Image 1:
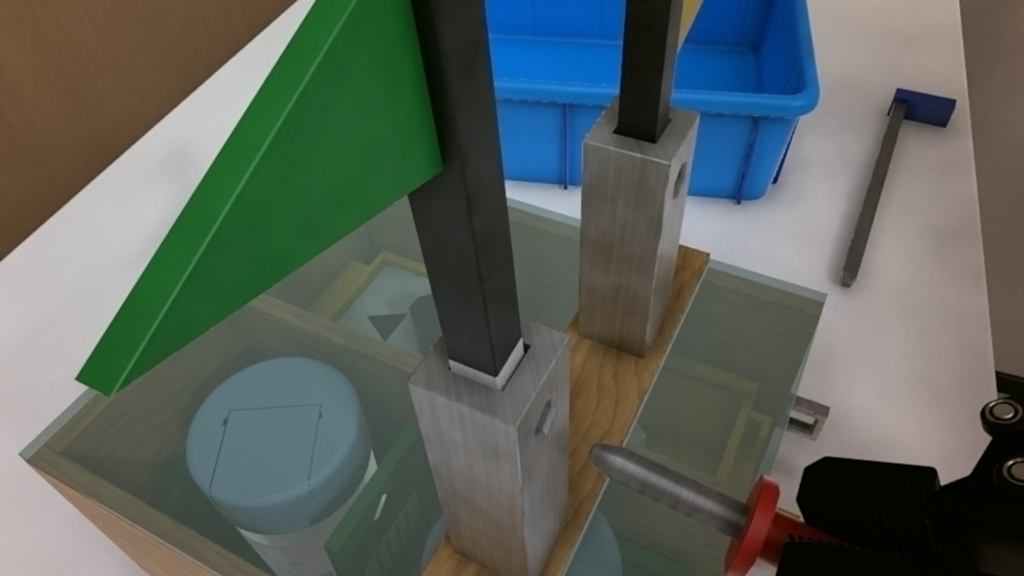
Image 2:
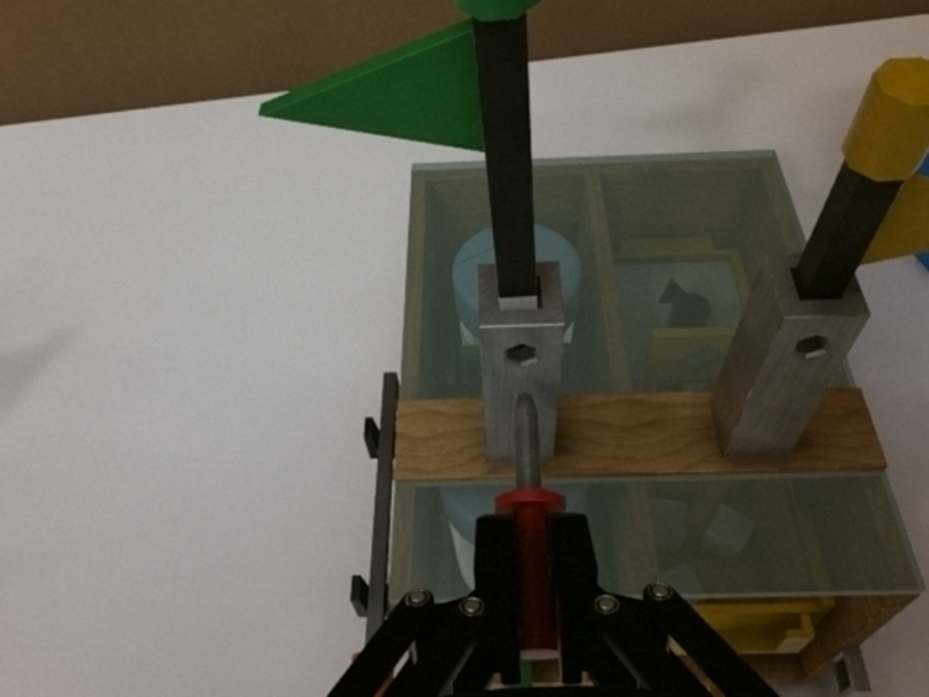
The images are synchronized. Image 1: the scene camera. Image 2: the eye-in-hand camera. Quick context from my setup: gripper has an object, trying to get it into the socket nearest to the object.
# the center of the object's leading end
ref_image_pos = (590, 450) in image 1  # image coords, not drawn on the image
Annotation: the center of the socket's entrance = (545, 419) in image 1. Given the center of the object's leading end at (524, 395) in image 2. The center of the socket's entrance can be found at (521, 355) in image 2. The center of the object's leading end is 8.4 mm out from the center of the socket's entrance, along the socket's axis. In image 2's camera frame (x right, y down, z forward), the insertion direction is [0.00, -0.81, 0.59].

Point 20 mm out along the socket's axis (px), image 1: (656, 465)
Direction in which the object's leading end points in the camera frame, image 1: [-0.89, -0.37, 0.28]
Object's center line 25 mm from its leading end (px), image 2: (529, 492)
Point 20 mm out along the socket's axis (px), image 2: (525, 426)
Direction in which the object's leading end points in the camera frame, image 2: [0.00, -0.86, 0.51]
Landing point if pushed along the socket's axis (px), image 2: (523, 366)
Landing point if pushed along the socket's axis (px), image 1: (547, 432)
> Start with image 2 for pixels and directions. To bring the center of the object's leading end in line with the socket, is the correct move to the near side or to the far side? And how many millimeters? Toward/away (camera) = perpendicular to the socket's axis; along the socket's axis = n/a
5.0 mm to the near side
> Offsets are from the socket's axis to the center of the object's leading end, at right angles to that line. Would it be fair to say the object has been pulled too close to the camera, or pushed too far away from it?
pushed
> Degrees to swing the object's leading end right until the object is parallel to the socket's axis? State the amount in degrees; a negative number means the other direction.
0
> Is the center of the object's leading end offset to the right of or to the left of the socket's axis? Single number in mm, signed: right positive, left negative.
0.3
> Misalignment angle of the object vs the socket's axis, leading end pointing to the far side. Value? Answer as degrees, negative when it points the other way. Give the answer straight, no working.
-5
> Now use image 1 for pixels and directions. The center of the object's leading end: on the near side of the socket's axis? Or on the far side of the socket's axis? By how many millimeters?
4.6 mm to the far side
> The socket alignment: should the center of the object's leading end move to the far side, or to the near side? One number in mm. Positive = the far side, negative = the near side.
-4.6
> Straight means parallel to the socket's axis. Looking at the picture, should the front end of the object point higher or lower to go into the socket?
lower
